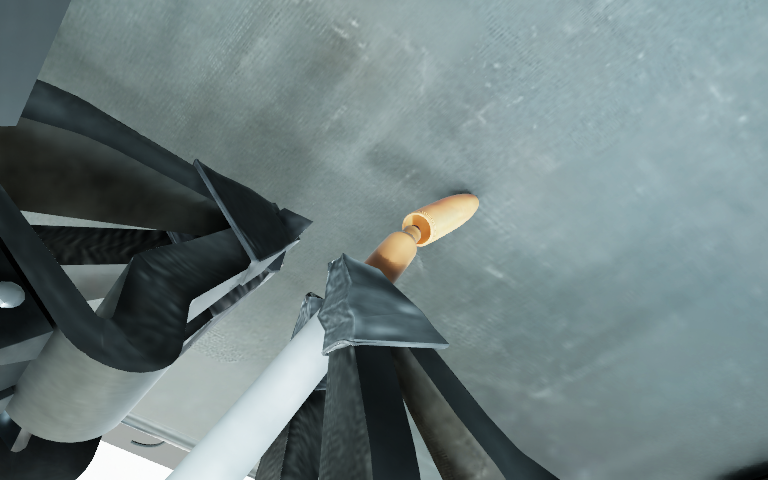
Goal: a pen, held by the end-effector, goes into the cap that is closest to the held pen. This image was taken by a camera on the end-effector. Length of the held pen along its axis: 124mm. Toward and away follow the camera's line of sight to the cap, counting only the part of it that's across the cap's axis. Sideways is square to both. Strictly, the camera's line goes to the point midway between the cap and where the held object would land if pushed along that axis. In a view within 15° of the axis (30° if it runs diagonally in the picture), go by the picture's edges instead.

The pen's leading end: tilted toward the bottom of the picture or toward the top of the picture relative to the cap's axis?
up
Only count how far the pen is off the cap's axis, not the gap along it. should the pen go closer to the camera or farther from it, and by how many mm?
farther from the camera, 5.5 mm
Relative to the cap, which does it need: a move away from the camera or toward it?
away
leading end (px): (417, 227)
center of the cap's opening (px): (417, 229)
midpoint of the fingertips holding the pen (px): (331, 274)
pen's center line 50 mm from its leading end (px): (347, 310)
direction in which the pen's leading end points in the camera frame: [0.43, -0.47, 0.77]
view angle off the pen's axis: 36°
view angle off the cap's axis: 32°
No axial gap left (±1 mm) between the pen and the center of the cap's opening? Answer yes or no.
no
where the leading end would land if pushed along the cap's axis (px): (427, 222)
